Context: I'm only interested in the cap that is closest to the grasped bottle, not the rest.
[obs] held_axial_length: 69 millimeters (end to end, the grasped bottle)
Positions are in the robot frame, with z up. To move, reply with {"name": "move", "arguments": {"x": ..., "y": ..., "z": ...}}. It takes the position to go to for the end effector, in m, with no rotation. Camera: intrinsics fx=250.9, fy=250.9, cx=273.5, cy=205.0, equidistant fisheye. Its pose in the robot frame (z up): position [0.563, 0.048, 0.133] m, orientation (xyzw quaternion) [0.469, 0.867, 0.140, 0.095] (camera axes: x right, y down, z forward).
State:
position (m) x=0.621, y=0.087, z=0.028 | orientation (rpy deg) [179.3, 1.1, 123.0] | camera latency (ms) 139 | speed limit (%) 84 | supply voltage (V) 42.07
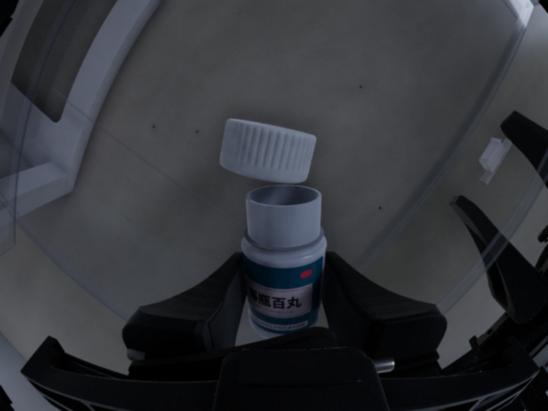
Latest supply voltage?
42.07 V
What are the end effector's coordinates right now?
x=0.621, y=0.087, z=0.028
